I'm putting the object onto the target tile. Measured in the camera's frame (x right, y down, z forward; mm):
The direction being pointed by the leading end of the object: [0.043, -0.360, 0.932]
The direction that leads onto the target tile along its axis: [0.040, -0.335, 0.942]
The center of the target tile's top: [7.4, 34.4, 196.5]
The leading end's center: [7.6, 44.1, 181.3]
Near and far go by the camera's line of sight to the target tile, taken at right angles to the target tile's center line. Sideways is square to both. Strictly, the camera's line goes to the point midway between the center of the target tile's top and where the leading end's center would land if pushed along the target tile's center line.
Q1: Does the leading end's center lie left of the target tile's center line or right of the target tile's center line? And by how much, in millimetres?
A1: 0.9 mm right

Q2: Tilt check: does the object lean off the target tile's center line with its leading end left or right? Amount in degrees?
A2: 0 degrees

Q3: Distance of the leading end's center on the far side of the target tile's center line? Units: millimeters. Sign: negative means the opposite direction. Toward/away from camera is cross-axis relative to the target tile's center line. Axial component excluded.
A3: 4.0

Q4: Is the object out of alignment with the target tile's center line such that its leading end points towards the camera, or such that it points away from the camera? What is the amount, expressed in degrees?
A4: 2 degrees towards
